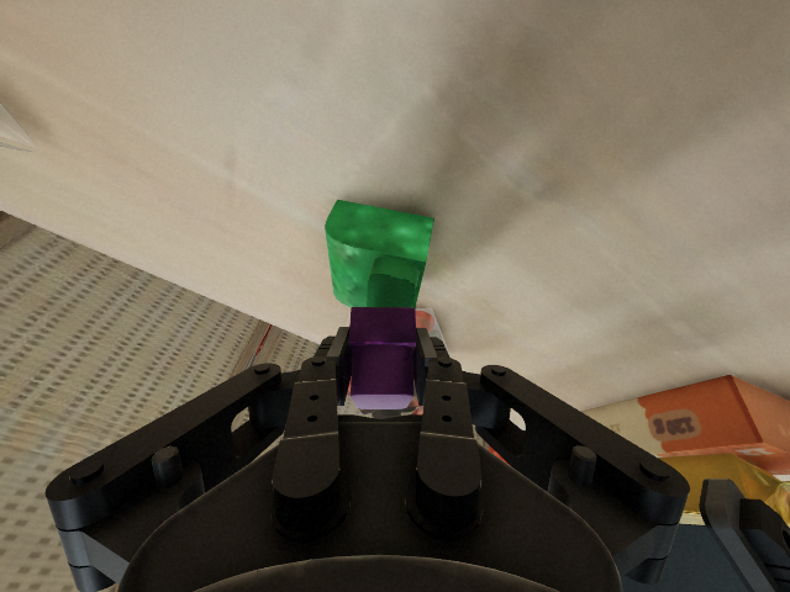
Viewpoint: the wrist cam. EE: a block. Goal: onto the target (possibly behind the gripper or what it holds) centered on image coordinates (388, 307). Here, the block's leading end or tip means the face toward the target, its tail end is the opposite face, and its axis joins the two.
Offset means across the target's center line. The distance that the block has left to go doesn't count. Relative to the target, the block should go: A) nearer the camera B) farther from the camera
B
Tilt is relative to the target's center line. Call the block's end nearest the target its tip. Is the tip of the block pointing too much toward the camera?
Yes
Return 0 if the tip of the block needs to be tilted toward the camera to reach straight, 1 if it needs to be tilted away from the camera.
1
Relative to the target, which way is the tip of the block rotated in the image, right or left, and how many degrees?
Left, 13 degrees
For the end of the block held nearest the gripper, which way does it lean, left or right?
right
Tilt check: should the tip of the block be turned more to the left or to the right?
right
